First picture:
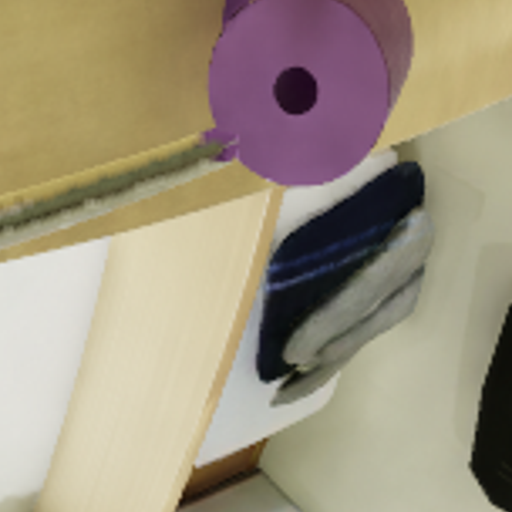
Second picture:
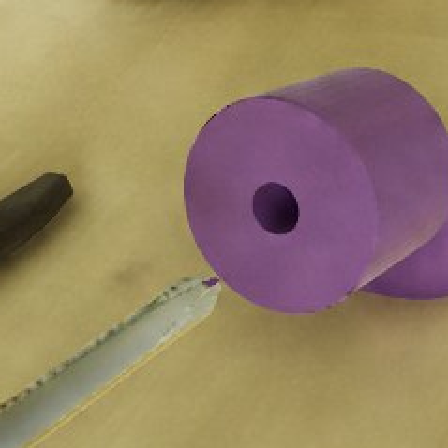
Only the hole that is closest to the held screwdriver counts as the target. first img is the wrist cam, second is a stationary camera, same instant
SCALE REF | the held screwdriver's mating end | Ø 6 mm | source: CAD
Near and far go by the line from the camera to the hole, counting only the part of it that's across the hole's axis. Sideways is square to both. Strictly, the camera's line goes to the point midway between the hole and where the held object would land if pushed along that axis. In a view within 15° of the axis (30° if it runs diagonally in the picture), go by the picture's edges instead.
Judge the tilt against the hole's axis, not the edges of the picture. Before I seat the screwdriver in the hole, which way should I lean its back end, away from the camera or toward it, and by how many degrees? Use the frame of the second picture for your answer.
Toward the camera, by 12 degrees.
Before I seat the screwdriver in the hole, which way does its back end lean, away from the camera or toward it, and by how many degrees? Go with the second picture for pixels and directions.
Away from the camera, by 12 degrees.
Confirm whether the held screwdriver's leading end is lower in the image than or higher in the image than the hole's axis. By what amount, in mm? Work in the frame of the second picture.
5 mm lower
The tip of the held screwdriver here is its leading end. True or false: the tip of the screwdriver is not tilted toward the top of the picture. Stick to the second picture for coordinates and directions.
False
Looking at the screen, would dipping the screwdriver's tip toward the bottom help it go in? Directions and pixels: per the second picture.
Yes
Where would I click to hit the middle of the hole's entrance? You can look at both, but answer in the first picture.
[295, 91]
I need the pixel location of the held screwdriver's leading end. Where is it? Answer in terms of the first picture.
[233, 141]
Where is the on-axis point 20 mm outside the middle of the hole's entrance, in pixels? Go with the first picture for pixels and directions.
[262, 131]
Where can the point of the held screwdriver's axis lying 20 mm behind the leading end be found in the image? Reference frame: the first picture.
[165, 167]
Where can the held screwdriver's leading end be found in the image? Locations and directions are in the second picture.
[215, 282]
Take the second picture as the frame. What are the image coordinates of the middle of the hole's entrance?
[275, 208]
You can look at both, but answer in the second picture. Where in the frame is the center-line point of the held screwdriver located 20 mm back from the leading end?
[106, 361]
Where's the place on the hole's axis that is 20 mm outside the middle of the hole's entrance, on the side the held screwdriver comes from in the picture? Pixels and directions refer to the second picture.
[195, 247]
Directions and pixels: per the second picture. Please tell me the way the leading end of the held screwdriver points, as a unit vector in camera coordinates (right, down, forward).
[0.49, -0.43, 0.76]
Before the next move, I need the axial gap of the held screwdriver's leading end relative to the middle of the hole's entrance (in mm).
19
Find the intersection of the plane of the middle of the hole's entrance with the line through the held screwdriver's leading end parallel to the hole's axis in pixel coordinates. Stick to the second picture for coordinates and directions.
[291, 241]
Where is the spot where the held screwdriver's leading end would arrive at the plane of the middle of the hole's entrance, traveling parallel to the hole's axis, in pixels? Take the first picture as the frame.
[269, 101]
